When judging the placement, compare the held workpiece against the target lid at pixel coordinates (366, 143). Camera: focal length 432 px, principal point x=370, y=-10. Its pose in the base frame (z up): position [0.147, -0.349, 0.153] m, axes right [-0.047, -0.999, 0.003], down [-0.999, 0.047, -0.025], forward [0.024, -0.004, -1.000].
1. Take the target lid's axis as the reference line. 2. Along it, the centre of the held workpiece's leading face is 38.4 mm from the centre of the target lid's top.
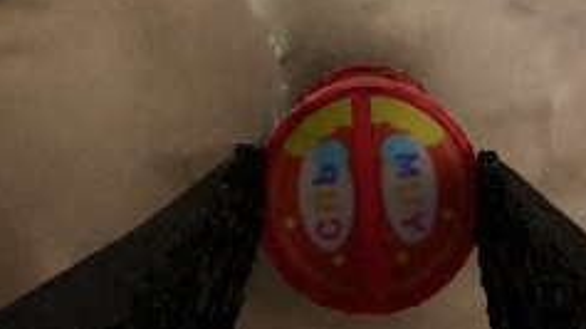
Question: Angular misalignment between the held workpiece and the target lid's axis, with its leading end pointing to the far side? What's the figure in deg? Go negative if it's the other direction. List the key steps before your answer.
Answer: Leading end at x=368, y=187
10 mm back along its center line: x=368, y=207
If it were straight, that would be at x=368, y=208
The difference has a component of 0.7 px to the near side
At about 4.9 px/mm, that's 0.7 / 4.9 = 0.1 mm
Its rear end leans asin(0.1 / 10) = 1° that way, so its leading end points to the far side
=> 1

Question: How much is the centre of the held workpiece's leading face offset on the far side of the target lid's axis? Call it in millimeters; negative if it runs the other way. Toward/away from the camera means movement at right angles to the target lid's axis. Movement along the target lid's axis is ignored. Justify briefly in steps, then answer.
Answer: Leading end at x=368, y=187, target lid at x=366, y=143
Gap along the axis ≈ 38.4 mm
Pushed straight on, it lands at x=369, y=135
Its miss has a component of 7.9 px to the near side
Scale that way ≈ 3.17 px/mm
Offset = 7.9 / 3.17 = 2.5 mm
=> -2.5

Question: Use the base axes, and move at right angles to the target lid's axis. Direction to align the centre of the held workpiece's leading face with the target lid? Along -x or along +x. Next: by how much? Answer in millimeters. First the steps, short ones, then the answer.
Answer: Move right ≈ -0.7 mm, along [-0.06, -1.00, 0.00]
Move to the far side ≈ 2.5 mm, along [-1.00, 0.06, 0.00]
x: -0.7 × -0.06 + 2.5 × -1.0 = -2.5 mm
=> 2.5 mm -x

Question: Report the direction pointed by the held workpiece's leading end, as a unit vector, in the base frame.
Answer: [-0.01, 0.00, -1.00]

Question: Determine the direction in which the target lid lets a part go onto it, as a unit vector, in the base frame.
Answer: [0.00, 0.00, -1.00]

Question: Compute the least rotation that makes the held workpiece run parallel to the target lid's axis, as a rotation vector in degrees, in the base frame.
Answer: [0, -1, 0]

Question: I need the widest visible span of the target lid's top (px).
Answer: 159

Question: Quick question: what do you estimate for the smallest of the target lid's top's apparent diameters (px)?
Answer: 155

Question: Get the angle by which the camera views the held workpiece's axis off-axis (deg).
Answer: 22

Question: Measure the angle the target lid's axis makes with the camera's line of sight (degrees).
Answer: 18

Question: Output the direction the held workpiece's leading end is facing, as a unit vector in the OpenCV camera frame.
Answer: [0.00, 0.04, 1.00]

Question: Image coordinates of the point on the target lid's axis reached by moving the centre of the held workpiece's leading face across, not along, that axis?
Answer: x=365, y=198
